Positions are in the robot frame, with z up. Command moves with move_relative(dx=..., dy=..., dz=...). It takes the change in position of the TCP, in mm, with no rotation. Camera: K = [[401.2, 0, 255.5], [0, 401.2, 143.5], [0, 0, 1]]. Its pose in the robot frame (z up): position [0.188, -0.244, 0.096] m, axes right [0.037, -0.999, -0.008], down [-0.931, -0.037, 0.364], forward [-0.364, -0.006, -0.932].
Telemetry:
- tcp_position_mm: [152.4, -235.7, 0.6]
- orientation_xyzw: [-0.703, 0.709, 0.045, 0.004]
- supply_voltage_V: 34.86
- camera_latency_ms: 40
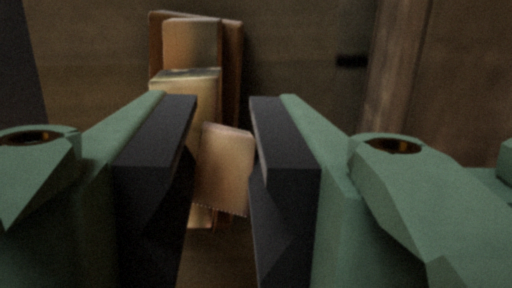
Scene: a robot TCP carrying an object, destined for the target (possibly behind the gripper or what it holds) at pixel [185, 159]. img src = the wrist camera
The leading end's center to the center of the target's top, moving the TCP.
move_relative(dx=-1.3, dy=11.3, dz=-4.3)
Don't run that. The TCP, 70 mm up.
move_relative(dx=0.0, dy=0.0, dz=70.0)
